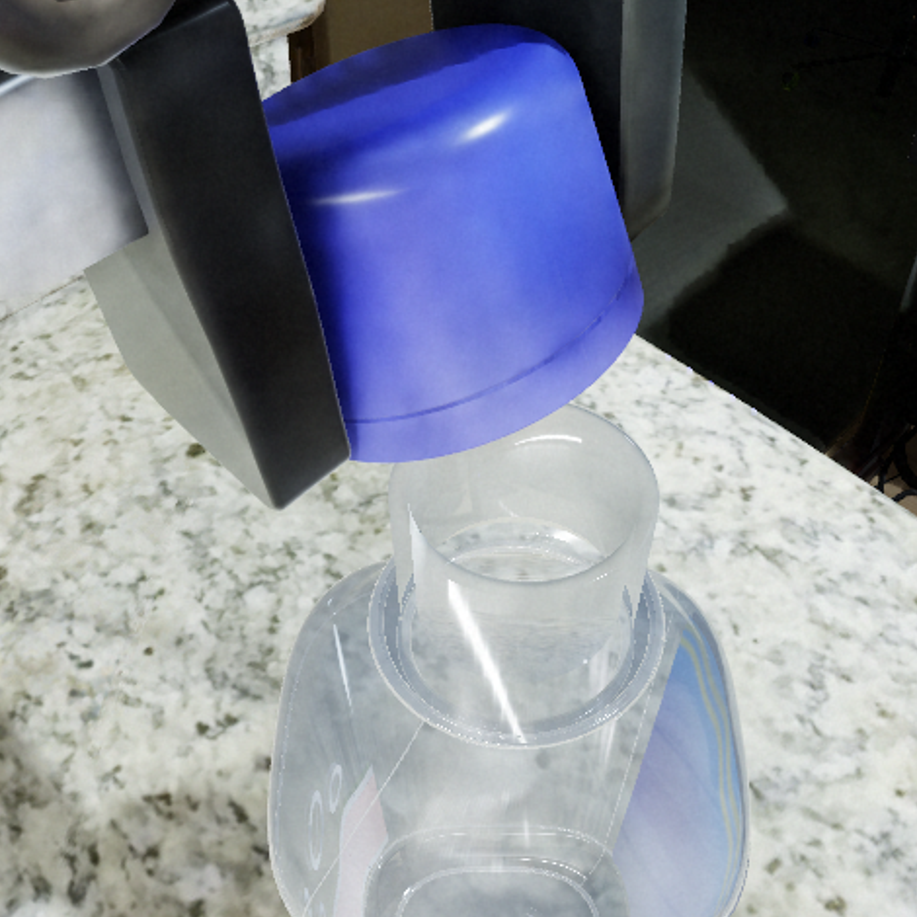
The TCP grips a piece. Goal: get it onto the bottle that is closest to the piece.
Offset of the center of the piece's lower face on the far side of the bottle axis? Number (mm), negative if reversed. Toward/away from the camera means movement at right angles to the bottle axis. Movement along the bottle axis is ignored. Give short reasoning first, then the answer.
Lower end at (460, 338), bottle at (524, 487)
Gap along the axis ≈ 16.7 mm
Pushed straight on, it lands at (461, 477)
Its miss has a component of 8.9 px away from the camera
Scale that way ≈ 7.99 px/mm
Offset = 8.9 / 7.99 = 1.1 mm
Answer: 1.1
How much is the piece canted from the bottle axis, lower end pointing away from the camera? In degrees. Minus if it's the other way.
-7
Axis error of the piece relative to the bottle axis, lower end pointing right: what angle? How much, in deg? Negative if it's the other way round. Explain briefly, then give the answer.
Lower end at (460, 338)
20 mm back along its center line: (372, 116)
If it were straight, that would be at (459, 116)
The difference has a component of 90.9 px left
At about 14.18 px/mm, that's 90.9 / 14.18 = 6.4 mm
Its top leans asin(6.4 / 20) = 19° that way, so its lower end points right
Answer: 19
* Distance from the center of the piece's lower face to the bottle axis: 6.0 mm
